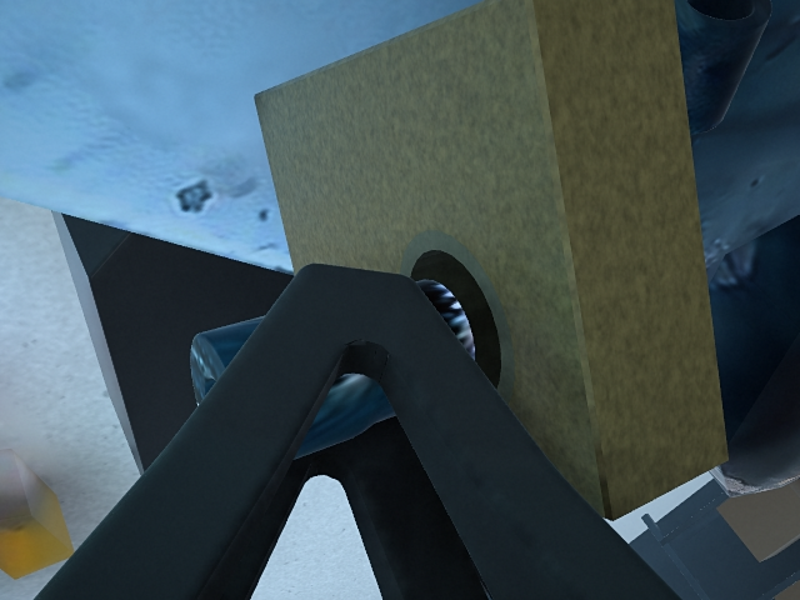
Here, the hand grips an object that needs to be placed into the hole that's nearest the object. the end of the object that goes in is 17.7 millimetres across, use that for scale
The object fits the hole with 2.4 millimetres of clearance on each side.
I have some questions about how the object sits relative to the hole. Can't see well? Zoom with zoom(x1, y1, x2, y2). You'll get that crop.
zoom(320, 140, 610, 430)
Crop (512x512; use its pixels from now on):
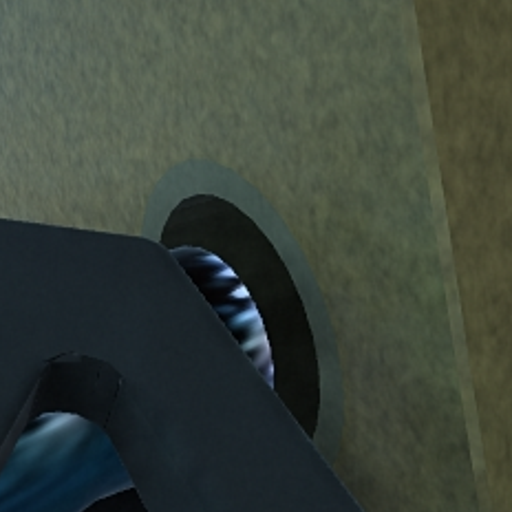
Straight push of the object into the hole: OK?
Not yet. Swing the object's back end 3° farther from the camera, pivoting on its leading end. Then push it straight in.
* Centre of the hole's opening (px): (232, 333)
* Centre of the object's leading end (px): (212, 346)
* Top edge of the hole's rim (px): (184, 198)
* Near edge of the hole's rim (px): (304, 308)
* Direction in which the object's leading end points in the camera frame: [0.84, -0.23, 0.49]
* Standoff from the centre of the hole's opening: 2 mm
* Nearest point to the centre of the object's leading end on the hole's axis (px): (211, 340)
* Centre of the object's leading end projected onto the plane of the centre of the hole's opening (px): (232, 339)
